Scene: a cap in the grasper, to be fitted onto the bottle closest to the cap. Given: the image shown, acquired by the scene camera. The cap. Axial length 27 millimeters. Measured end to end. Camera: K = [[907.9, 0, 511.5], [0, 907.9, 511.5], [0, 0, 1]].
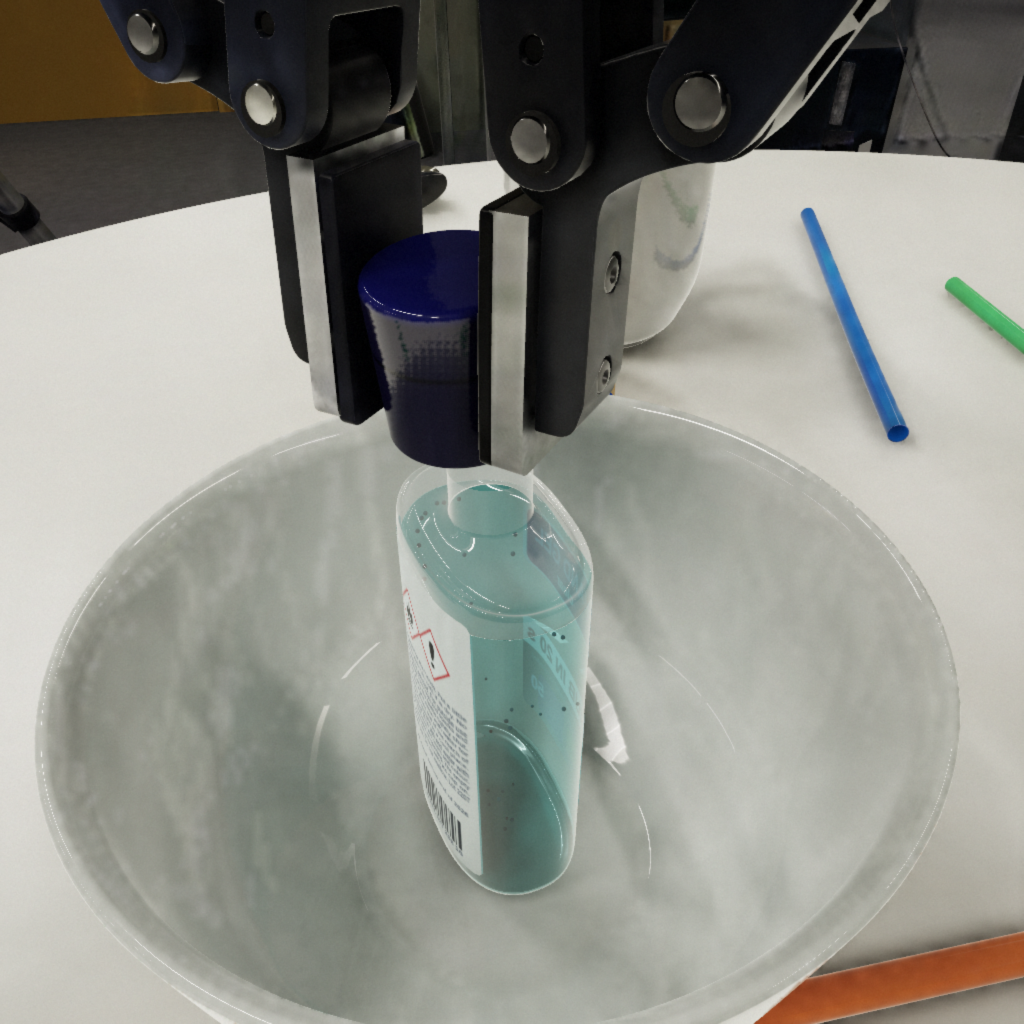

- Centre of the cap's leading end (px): (464, 420)
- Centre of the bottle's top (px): (489, 508)
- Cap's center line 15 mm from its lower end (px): (453, 339)
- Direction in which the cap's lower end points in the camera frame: [0.07, 0.72, 0.69]
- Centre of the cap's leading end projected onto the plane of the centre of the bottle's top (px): (469, 531)
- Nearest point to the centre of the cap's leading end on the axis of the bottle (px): (486, 398)
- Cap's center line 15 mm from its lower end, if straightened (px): (460, 333)
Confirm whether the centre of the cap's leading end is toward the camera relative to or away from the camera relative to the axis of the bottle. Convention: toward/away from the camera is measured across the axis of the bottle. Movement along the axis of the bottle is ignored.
Toward
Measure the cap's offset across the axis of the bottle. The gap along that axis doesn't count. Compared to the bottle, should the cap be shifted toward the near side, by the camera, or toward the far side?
Toward the far side, 6.4 mm.
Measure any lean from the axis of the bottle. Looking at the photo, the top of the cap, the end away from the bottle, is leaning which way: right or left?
left
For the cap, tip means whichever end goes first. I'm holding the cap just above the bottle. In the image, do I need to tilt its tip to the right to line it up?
No
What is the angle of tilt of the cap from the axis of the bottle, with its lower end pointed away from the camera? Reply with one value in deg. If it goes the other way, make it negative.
6
